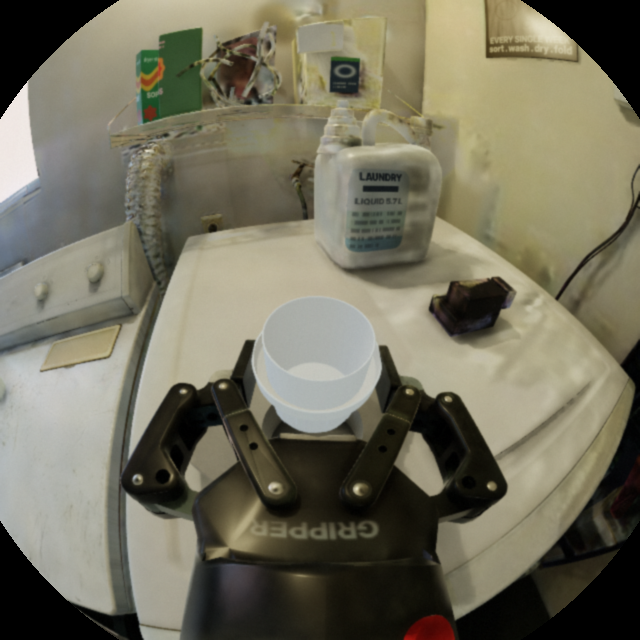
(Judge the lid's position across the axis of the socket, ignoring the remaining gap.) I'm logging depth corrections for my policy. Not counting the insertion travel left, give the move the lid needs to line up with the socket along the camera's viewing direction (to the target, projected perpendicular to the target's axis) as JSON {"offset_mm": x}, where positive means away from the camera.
{"offset_mm": -22.9}
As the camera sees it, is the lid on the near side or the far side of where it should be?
the far side
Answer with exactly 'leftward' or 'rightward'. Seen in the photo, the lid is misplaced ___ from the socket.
rightward
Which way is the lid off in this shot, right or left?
It's off to the right.
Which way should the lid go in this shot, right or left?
It should go left.
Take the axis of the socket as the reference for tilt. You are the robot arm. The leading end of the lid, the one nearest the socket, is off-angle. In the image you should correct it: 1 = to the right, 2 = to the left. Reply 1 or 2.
1
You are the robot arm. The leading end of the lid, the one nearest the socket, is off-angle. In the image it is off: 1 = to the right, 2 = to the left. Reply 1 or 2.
2
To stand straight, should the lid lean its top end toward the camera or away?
away
